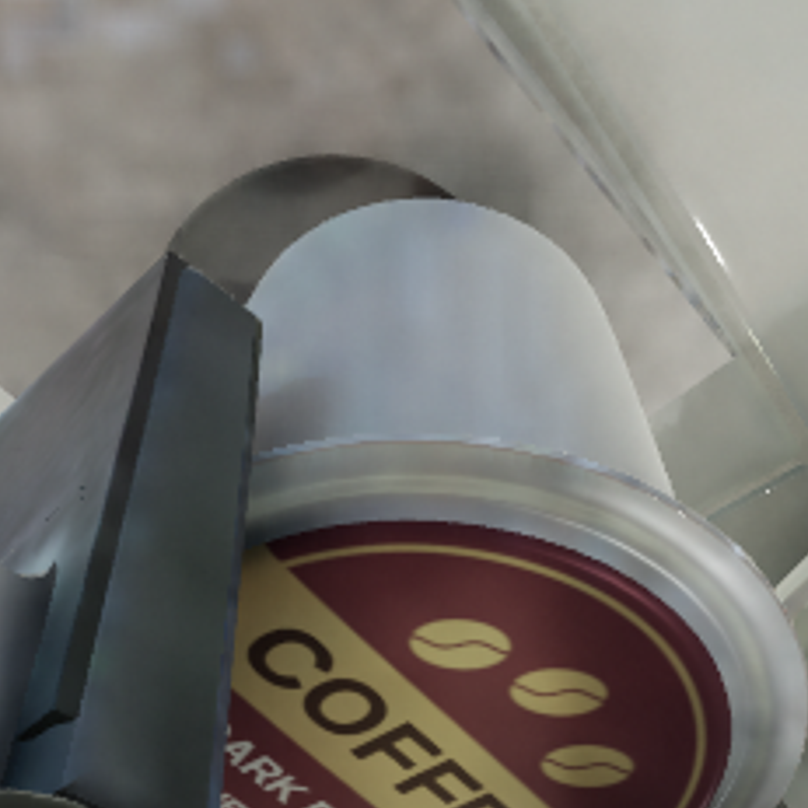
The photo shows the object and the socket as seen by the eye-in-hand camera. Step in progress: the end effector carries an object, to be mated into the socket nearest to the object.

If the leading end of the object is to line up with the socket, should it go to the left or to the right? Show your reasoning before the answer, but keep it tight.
Leading end at [424, 356], socket at [333, 324]
Gap along the axis ≈ 14.1 mm
Pushed straight in, it lands at [415, 292]
Its miss has a component of 83.5 px to the right
Scale that way ≈ 8.72 px/mm
Offset = 83.5 / 8.72 = 9.6 mm
Answer: left

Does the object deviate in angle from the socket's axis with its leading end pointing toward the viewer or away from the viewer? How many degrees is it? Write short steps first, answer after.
If it were straight, the object would be seen about 31° from end-on
It's seen about 34° from end-on
Its tail end leans 34 - 31 = 3° away from the viewer, so its leading end points toward the viewer
Answer: toward, 3 deg

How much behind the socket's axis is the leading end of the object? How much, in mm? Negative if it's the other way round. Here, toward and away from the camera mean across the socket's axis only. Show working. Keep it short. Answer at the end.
Leading end at [424, 356], socket at [333, 324]
Gap along the axis ≈ 14.1 mm
Pushed straight in, it lands at [415, 292]
Its miss has a component of 25.8 px toward the viewer
Scale that way ≈ 7.67 px/mm
Offset = 25.8 / 7.67 = 3.4 mm
Answer: -3.4

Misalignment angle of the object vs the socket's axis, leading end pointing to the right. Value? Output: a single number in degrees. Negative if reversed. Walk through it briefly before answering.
Leading end at [424, 356]
30 mm back along its center line: [420, 574]
If it were straight, that would be at [453, 555]
The difference has a component of 34.4 px to the left
At about 12.88 px/mm, that's 34.4 / 12.88 = 2.7 mm
Its tail end leans asin(2.7 / 30) = 5° that way, so its leading end points to the right
Answer: +5

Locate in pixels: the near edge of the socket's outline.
[318, 155]

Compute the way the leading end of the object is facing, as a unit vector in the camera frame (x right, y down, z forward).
[0.00, -0.49, 0.87]
